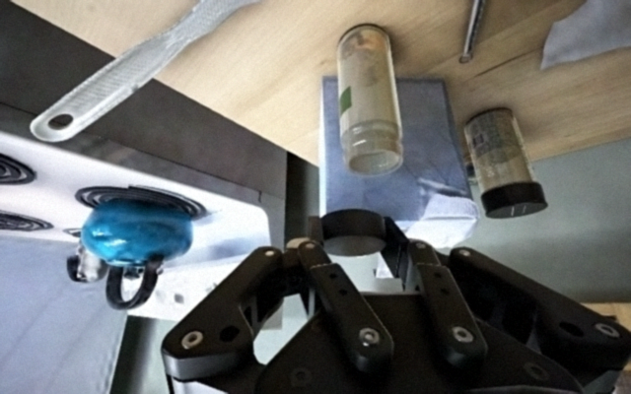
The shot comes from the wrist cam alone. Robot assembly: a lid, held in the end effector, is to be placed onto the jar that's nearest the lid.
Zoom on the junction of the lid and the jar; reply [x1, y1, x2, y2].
[300, 140, 450, 290]
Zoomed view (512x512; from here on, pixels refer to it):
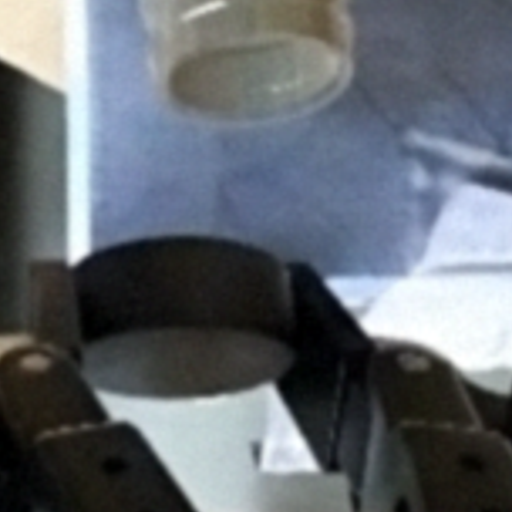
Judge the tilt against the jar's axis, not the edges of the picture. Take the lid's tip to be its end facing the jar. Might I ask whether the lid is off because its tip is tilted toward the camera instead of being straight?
No
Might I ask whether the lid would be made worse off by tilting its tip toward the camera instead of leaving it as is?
No
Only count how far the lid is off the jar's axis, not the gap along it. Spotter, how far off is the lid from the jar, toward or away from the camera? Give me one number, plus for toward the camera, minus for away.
-8 mm
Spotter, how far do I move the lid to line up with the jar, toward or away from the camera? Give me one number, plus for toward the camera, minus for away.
+8 mm
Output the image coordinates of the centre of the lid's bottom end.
(173, 284)
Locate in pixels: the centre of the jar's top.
(251, 85)
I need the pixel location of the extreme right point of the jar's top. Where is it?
(353, 75)
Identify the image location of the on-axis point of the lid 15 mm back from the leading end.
(178, 363)
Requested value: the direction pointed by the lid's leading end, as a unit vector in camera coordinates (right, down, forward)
[0.01, -0.87, 0.49]
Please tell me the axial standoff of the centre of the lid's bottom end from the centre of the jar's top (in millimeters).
35 mm
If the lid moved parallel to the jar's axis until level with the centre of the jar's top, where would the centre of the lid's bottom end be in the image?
(164, 112)
